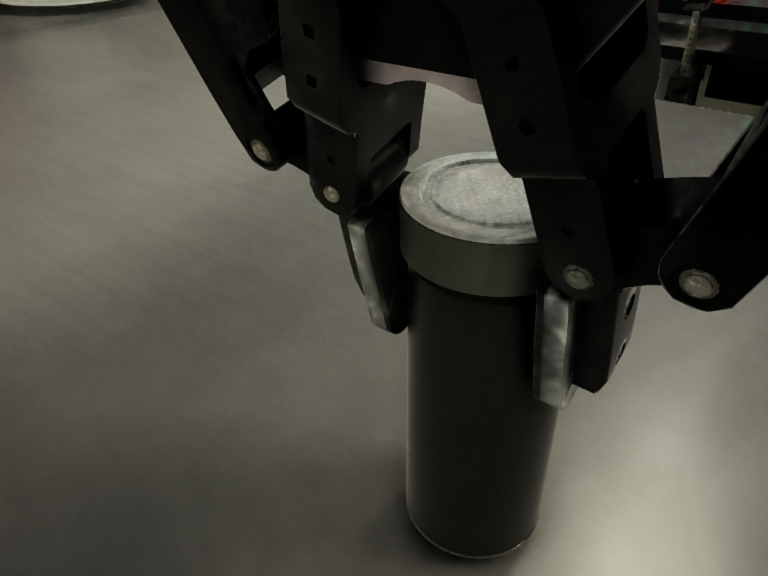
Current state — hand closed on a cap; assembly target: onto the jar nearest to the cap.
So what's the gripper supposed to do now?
Shift the cap 1 mm right and 3 mm away from the camera. Then guide it straight on.
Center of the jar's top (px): (496, 253)
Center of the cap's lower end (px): (492, 242)
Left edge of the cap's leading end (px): (401, 236)
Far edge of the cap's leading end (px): (496, 200)
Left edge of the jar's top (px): (408, 245)
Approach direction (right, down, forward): [0.02, 0.82, 0.57]
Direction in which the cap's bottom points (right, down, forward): [0.02, 0.82, 0.57]
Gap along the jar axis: 5 mm
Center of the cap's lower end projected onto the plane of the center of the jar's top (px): (490, 260)
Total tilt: 1°
